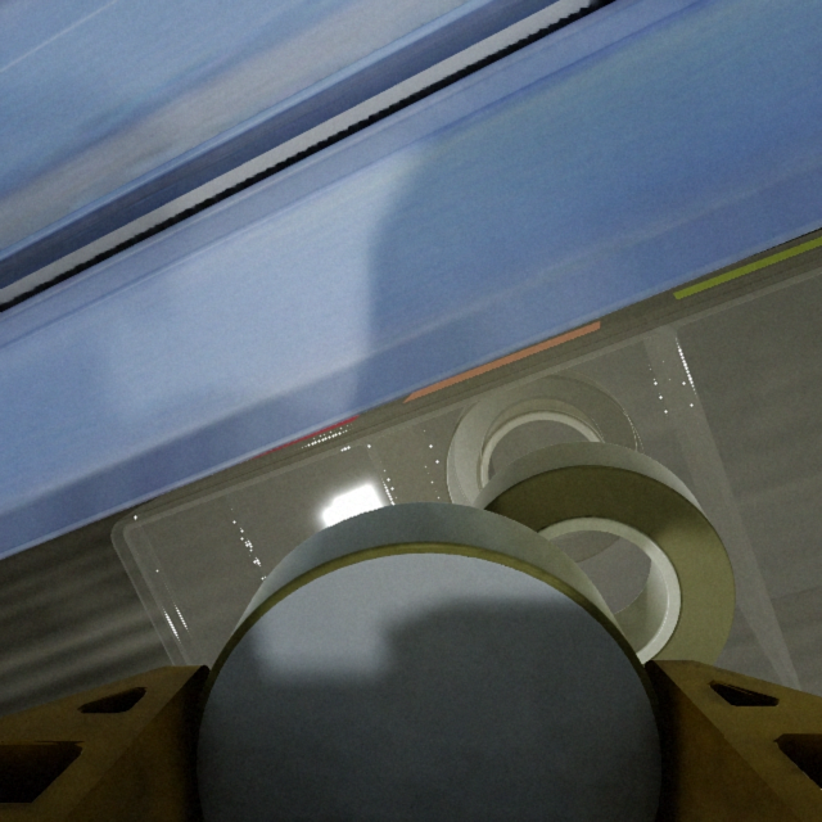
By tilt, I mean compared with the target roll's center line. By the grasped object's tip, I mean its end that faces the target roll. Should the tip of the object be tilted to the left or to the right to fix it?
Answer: The tip should be tilted to the right.

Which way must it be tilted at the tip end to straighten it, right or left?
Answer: right

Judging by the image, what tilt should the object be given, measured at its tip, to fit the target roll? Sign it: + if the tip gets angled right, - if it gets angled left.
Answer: 8°

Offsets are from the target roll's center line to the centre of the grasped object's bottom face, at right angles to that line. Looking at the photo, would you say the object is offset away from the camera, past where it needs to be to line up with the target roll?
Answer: No

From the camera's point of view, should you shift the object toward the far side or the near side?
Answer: The far side

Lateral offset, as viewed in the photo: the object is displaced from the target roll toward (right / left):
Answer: Left

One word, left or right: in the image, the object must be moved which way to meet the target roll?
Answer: right

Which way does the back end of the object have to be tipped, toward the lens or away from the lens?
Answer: Away from the lens
